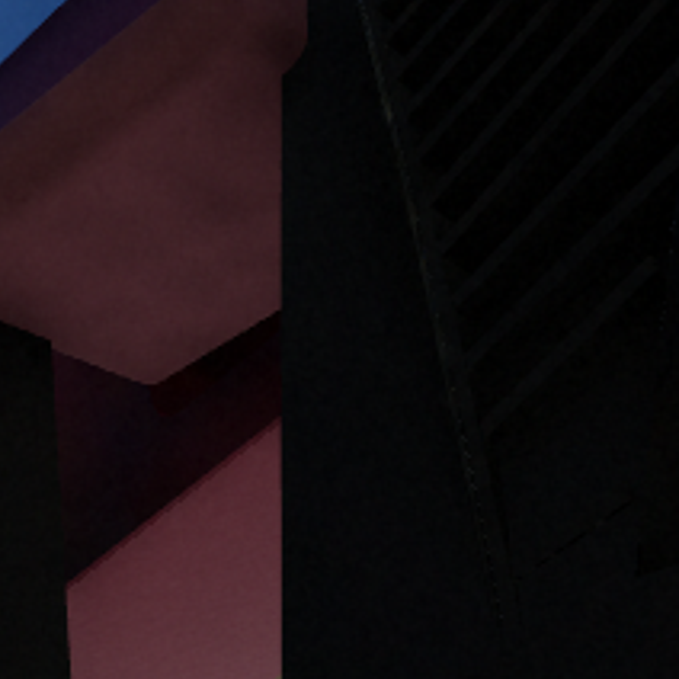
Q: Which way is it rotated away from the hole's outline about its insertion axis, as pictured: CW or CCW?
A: CW
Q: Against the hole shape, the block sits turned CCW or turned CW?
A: CW
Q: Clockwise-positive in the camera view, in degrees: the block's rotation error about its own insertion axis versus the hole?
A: 12°
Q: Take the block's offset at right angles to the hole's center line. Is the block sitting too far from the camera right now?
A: No
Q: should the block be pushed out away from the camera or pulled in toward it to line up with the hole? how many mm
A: pushed out away from the camera, 8 mm
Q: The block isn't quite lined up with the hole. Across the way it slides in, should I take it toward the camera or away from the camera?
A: away
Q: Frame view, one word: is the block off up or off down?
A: down
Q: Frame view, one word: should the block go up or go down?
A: up
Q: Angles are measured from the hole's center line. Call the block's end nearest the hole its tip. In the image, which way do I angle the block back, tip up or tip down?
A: Tip down
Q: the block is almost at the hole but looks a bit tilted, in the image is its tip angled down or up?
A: its tip is angled up.
